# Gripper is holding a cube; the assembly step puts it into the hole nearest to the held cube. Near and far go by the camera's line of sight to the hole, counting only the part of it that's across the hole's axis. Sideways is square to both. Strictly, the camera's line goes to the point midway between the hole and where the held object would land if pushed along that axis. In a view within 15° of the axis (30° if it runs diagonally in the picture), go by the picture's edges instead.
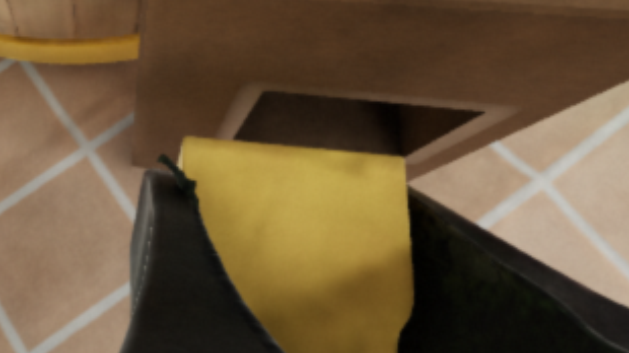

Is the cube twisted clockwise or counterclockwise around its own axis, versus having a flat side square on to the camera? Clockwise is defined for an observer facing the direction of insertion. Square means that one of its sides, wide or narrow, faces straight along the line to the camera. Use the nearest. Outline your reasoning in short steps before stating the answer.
Across its leading end, its midline runs from (179, 152) to (372, 170)
Square to the camera, that would run from (180, 154) to (375, 168)
So it's rolled about 9° clockwise
Answer: clockwise
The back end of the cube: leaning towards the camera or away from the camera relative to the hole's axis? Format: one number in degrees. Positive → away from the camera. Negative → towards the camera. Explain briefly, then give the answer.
If it were straight, the cube would be seen about 77° from end-on
It's seen about 80° from end-on
Its back end leans 80 - 77 = 3° away from the camera, so its leading end points towards the camera
Answer: 3
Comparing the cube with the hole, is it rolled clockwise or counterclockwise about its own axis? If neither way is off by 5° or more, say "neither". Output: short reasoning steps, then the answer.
Across its leading end, its midline runs from (179, 152) to (372, 170)
Matched to the hole, that would run from (179, 152) to (371, 171)
So it's rolled about 2° counterclockwise
Answer: neither
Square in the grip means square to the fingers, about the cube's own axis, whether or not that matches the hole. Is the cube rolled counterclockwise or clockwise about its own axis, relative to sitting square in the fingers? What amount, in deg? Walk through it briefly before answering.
Across its leading end, its midline runs from (179, 152) to (372, 170)
Square in the fingers, that would run from (182, 149) to (363, 173)
So it's rolled about 13° counterclockwise
Answer: counterclockwise, 13°
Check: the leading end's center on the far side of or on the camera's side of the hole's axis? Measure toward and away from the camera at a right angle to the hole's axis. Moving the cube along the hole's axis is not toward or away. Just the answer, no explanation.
camera's side
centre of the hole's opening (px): (340, 128)
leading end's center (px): (272, 161)
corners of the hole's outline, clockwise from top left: (263, 90), (488, 110), (402, 158), (231, 140)
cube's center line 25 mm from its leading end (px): (271, 302)
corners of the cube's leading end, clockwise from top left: (183, 135), (407, 155), (346, 182), (176, 166)
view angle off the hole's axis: 74°
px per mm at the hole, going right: 5.5
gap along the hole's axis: 10.7 mm
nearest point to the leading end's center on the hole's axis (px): (341, 180)
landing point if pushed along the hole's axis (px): (273, 106)
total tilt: 4°
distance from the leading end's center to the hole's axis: 17.6 mm
